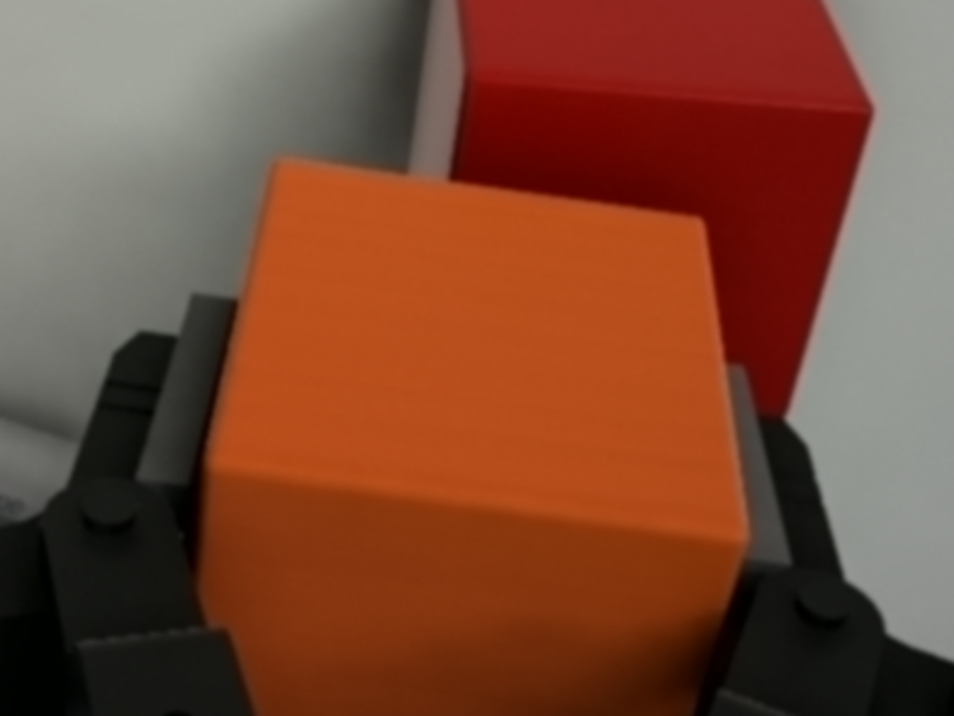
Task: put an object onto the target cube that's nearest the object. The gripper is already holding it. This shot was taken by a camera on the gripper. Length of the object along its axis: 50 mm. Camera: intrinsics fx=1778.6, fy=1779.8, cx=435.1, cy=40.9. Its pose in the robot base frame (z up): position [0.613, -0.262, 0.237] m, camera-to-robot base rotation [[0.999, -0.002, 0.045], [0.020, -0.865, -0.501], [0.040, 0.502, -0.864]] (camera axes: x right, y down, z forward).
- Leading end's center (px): (457, 350)
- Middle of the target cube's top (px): (638, 260)
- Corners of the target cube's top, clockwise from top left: (465, 74), (880, 109), (789, 423), (416, 398)
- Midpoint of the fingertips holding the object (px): (454, 415)
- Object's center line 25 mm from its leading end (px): (449, 499)
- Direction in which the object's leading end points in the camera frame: [0.05, -0.50, 0.87]
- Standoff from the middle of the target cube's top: 10 mm
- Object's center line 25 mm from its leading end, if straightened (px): (469, 500)
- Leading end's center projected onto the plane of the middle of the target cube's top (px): (453, 298)

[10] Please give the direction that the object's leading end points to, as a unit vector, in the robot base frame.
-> [0.08, 0.00, -1.00]

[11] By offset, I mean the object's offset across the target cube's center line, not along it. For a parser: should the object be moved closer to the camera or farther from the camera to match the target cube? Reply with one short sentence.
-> It should be moved closer to the camera.

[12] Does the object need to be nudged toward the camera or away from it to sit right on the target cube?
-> Toward it

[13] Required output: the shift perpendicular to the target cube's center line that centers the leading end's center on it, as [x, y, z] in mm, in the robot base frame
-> [22.9, 5.7, 0.0]

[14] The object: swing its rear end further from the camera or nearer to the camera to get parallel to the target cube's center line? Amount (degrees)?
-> 0.9° further

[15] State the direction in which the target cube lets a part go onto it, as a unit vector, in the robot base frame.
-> [0.00, 0.00, -1.00]

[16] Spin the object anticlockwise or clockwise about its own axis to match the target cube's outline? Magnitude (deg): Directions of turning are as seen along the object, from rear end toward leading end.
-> 1.1° anticlockwise

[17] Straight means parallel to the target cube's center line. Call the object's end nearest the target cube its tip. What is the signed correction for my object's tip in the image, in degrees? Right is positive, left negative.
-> -4.8°

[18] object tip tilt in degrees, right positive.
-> 4.8

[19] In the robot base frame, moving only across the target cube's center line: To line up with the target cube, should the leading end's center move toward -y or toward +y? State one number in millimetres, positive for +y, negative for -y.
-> 6

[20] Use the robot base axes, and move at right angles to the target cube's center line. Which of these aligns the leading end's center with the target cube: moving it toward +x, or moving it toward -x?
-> +x
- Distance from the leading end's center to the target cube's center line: 24 mm
